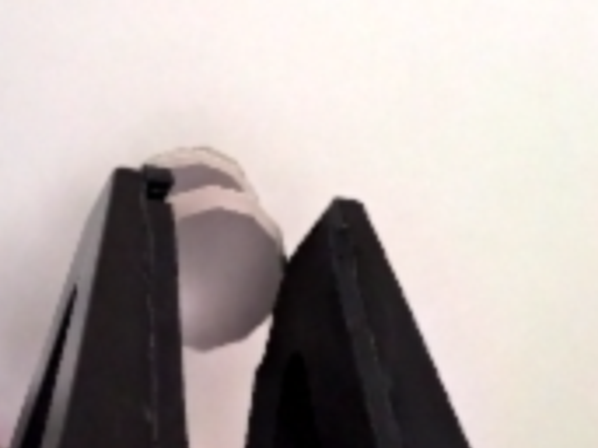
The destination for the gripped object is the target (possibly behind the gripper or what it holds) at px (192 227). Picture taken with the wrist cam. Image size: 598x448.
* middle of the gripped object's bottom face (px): (203, 261)
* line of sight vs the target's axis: 11.4°
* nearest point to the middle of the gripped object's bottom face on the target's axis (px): (202, 262)
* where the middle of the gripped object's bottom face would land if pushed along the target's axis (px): (194, 226)
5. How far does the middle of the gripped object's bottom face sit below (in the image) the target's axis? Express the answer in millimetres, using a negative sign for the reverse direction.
0
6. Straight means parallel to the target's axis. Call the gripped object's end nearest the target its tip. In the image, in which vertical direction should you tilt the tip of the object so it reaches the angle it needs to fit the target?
Down
